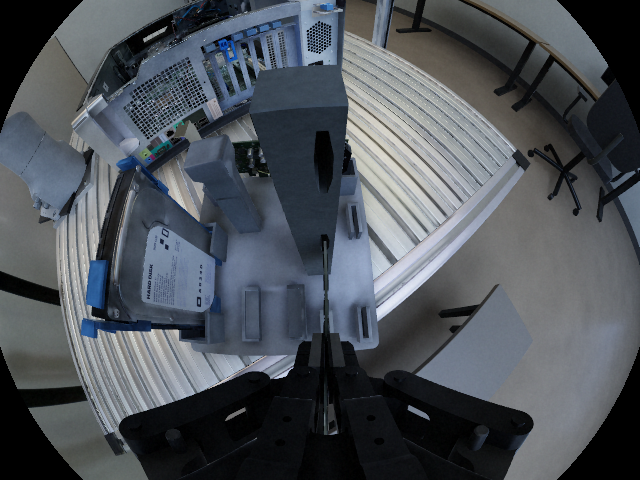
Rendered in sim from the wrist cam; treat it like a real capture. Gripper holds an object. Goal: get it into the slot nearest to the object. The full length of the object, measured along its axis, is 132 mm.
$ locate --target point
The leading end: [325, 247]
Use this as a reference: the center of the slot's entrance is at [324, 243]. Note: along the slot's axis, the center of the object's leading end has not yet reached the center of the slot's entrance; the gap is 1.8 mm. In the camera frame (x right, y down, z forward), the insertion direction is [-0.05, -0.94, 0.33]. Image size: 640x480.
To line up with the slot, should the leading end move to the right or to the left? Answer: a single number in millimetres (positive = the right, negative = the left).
-0.1
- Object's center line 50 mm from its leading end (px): [325, 327]
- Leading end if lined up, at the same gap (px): [324, 246]

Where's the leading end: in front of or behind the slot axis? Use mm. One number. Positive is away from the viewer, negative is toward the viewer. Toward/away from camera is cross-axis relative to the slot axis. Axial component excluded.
3.0

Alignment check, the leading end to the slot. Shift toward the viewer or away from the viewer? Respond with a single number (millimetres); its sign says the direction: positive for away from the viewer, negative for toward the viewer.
-3.0

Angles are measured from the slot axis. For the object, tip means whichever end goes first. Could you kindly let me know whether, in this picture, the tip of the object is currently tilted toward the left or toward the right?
The tip is tilted toward the right.

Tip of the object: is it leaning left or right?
Right.

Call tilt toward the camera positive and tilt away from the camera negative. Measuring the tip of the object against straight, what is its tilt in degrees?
+2°
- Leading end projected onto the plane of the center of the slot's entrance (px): [324, 245]
